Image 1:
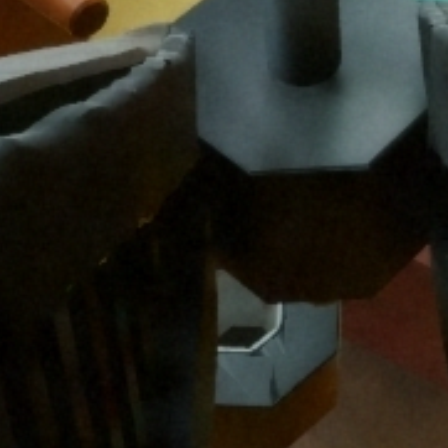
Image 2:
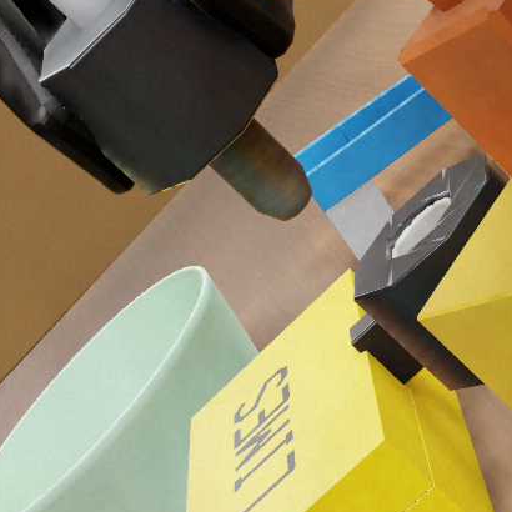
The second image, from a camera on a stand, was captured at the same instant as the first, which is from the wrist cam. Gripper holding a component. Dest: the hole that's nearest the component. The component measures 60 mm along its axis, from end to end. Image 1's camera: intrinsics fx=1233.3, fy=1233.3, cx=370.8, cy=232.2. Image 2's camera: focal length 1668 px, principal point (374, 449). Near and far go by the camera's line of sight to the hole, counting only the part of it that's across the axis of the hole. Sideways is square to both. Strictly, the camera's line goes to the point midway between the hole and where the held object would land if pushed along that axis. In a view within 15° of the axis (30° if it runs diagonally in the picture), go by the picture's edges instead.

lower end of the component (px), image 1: (322, 284)
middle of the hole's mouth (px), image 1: (236, 306)
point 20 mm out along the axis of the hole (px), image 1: (218, 211)
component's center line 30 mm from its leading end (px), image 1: (304, 57)
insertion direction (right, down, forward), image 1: [-0.02, 0.44, 0.90]
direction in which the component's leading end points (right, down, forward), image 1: [0.01, 0.54, 0.84]
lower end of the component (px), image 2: (298, 206)
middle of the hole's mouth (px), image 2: (418, 225)
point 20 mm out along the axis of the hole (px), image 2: (288, 96)
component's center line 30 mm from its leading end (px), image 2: (95, 10)
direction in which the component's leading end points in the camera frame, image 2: [0.66, 0.59, 0.46]
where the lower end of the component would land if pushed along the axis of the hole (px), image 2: (362, 268)
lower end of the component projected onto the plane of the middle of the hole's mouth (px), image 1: (323, 327)
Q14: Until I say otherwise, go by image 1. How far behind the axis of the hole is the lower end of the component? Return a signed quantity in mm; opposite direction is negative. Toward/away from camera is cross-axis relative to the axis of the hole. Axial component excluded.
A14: -3.1
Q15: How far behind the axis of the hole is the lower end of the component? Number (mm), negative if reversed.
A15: -3.1
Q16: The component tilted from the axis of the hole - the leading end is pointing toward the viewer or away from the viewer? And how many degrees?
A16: toward, 7°
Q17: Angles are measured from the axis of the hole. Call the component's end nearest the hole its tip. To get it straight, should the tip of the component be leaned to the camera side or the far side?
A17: Lean it 7° to the far side.
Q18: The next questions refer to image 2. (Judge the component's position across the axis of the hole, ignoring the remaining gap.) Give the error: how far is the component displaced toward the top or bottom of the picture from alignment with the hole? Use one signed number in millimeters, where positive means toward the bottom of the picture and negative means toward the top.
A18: +7.6 mm
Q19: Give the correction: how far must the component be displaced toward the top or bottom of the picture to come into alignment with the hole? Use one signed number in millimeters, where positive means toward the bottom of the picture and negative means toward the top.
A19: -7.6 mm
